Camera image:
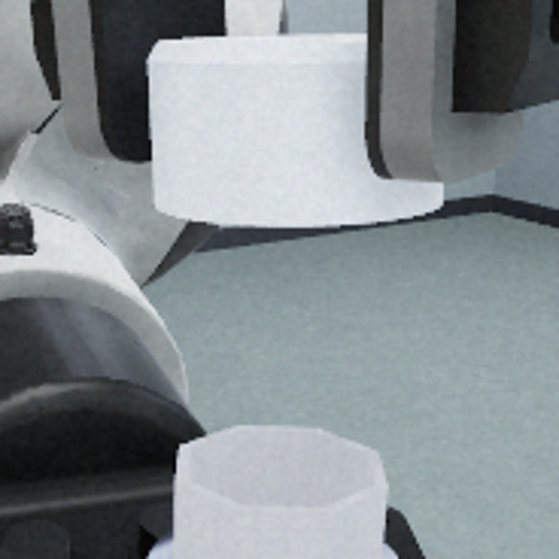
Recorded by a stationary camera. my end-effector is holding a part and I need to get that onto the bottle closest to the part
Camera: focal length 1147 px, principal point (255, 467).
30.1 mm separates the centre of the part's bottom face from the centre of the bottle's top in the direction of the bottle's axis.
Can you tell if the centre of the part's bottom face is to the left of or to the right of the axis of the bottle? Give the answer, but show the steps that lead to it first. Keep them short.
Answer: Leading end at (298, 201), bottle at (280, 464)
Gap along the axis ≈ 30.1 mm
Pushed straight on, it lands at (285, 453)
Its miss has a component of 5.2 px to the right
Scale that way ≈ 8.42 px/mm
Offset = 5.2 / 8.42 = 0.6 mm
=> right
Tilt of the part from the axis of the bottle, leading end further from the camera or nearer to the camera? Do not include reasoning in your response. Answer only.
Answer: nearer
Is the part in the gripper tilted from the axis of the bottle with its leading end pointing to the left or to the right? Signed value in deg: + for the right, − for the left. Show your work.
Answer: Leading end at (298, 201)
10 mm back along its center line: (297, 105)
If it were straight, that would be at (302, 106)
The difference has a component of 5.1 px to the left
At about 9.44 px/mm, that's 5.1 / 9.44 = 0.5 mm
Its back end leans asin(0.5 / 10) = 3° that way, so its leading end points to the right
=> 3
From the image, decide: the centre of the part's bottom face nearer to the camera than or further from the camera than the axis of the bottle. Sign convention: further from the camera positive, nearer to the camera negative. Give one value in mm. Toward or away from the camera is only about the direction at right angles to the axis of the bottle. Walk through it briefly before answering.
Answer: Leading end at (298, 201), bottle at (280, 464)
Gap along the axis ≈ 30.1 mm
Pushed straight on, it lands at (285, 453)
Its miss has a component of 11.4 px further from the camera
Scale that way ≈ 3.37 px/mm
Offset = 11.4 / 3.37 = 3.4 mm
=> 3.4
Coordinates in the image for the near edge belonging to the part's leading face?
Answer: (297, 227)
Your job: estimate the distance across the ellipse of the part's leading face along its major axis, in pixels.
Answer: 287
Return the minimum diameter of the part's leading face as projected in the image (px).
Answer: 47
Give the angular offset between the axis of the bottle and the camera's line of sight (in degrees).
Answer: 66
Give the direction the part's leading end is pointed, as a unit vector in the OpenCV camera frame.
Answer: [0.02, 0.93, 0.38]
